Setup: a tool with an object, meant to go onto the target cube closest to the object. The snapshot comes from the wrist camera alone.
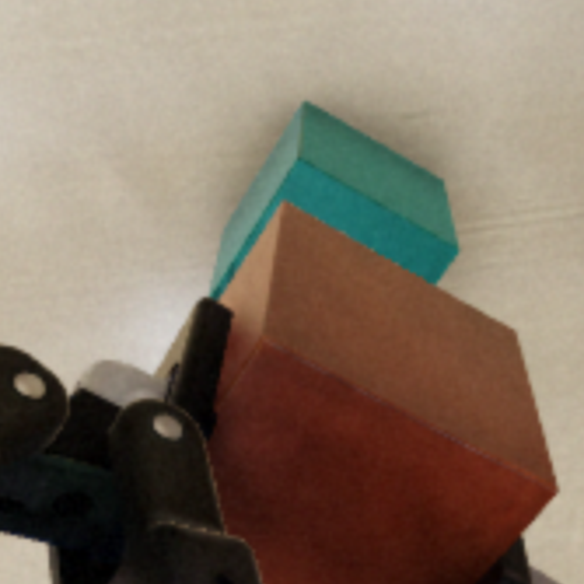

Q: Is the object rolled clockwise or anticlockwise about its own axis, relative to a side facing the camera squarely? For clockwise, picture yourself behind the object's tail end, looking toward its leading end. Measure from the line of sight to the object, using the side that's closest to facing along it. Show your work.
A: Across its leading end, its midline runs from [213, 306] to [442, 428]
Square to the camera, that would run from [197, 363] to [464, 374]
So it's rolled about 29° clockwise
Answer: Clockwise
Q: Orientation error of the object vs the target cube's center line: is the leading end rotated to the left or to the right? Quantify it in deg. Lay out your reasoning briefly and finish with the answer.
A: Leading end at [331, 369]
30 mm back along its center line: [327, 462]
If it were straight, that would be at [328, 463]
The difference has a component of 1.2 px to the left
At about 6.17 px/mm, that's 1.2 / 6.17 = 0.2 mm
Its tail end leans asin(0.2 / 30) = 0° that way
Answer: 0 degrees
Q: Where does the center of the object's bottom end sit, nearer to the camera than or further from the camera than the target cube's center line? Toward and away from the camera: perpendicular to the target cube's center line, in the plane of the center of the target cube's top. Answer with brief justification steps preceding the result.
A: Leading end at [331, 369], target cube at [332, 279]
Gap along the axis ≈ 58.9 mm
Pushed straight on, it lands at [334, 239]
Its miss has a component of 40.0 px nearer to the camera
Scale that way ≈ 3.85 px/mm
Offset = 40.0 / 3.85 = 10.4 mm
Answer: Nearer
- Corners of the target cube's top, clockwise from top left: [299, 157], [463, 251], [362, 390], [204, 305]
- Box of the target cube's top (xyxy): [204, 157, 463, 390]
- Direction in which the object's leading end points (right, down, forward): [0.02, -0.32, 0.95]
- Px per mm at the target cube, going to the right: 4.2
